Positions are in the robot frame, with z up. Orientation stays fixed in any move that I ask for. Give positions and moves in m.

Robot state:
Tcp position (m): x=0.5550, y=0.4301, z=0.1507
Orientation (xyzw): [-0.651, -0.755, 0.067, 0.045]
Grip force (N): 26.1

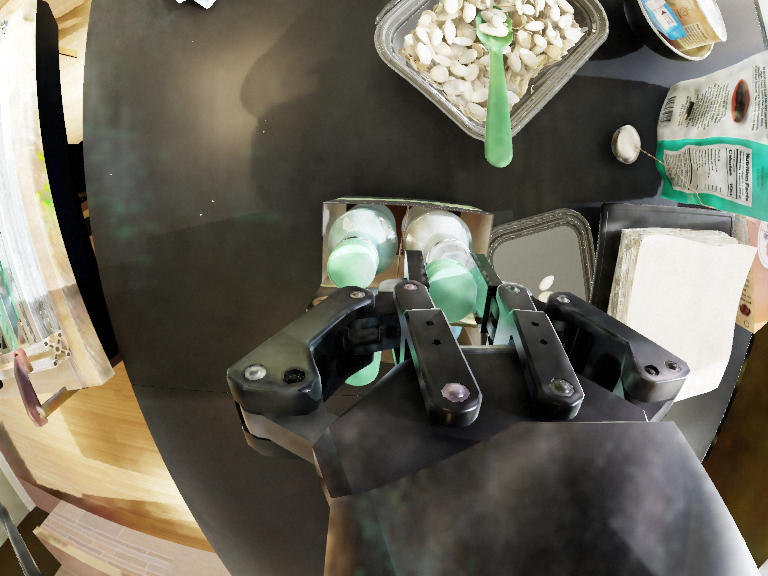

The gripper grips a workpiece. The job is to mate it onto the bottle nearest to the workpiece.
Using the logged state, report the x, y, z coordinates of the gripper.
x=0.5550, y=0.4301, z=0.1507
